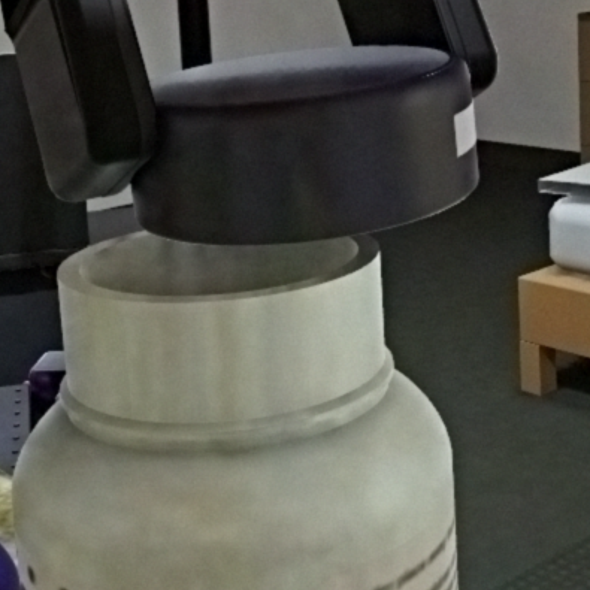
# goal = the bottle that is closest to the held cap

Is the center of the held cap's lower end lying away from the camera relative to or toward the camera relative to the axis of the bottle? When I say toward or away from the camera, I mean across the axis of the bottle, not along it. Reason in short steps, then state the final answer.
Leading end at (308, 196), bottle at (220, 255)
Gap along the axis ≈ 4.9 mm
Pushed straight on, it lands at (310, 237)
Its miss has a component of 11.7 px away from the camera
Scale that way ≈ 2.14 px/mm
Offset = 11.7 / 2.14 = 5.5 mm
Answer: Away

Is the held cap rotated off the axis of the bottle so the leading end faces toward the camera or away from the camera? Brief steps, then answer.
Leading end at (308, 196)
10 mm back along its center line: (298, 112)
If it were straight, that would be at (303, 111)
The difference has a component of 0.4 px toward the camera
At about 1.32 px/mm, that's 0.4 / 1.32 = 0.3 mm
Its upper end leans asin(0.3 / 10) = 2° that way, so its leading end points away from the camera
Answer: Away

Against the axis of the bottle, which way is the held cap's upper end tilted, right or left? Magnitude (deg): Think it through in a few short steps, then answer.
Leading end at (308, 196)
10 mm back along its center line: (298, 112)
If it were straight, that would be at (303, 111)
The difference has a component of 4.8 px left
At about 8.72 px/mm, that's 4.8 / 8.72 = 0.6 mm
Its upper end leans asin(0.6 / 10) = 3° that way, so its leading end points right
Answer: Left, 3°
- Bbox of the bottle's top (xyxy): [56, 218, 378, 303]
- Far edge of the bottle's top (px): (222, 219)
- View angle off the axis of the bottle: 76°
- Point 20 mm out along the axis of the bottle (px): (207, 78)
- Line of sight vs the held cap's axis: 76°
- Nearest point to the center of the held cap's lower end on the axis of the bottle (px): (217, 213)
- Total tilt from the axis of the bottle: 4°
